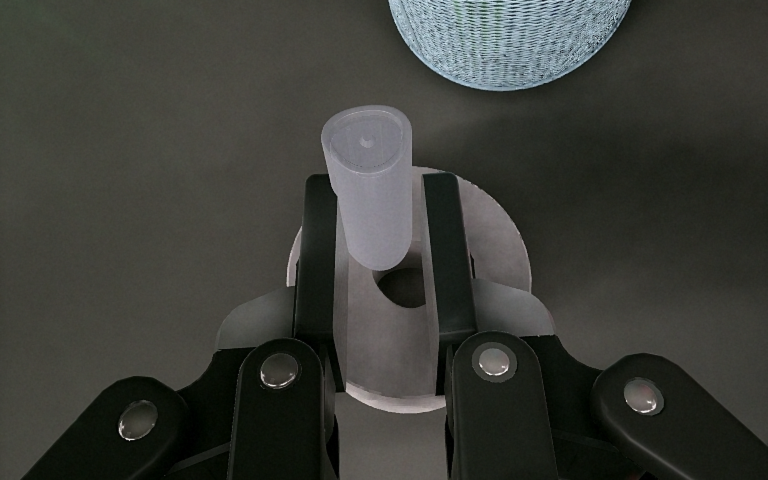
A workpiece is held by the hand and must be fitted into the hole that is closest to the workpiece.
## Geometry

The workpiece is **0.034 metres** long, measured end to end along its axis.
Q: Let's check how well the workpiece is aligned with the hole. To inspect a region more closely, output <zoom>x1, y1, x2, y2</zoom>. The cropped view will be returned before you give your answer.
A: <zoom>240, 90, 510, 360</zoom>
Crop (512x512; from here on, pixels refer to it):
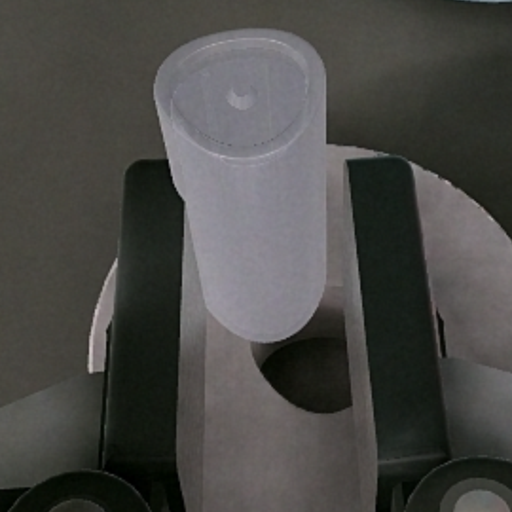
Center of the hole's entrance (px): (319, 345)
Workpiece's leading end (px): (262, 283)
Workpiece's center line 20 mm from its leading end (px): (251, 182)
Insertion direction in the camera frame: [0.03, 0.38, 0.93]
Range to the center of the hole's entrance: 13.8 cm
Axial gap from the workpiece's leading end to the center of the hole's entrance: 16 mm
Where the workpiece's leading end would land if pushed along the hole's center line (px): (267, 330)

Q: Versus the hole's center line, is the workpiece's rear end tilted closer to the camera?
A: No

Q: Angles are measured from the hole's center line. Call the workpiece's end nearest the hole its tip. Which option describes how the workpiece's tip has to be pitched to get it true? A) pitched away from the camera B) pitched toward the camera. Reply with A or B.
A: A

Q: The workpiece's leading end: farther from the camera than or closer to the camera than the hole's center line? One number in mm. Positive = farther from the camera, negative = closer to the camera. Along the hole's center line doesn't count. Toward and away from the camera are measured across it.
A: +2

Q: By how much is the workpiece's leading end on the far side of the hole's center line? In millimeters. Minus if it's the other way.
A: +2

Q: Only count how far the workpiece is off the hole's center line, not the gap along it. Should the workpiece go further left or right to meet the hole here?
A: right

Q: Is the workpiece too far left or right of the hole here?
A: left

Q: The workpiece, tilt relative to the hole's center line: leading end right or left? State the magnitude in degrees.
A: 0.9° right
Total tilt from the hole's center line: 8.3°
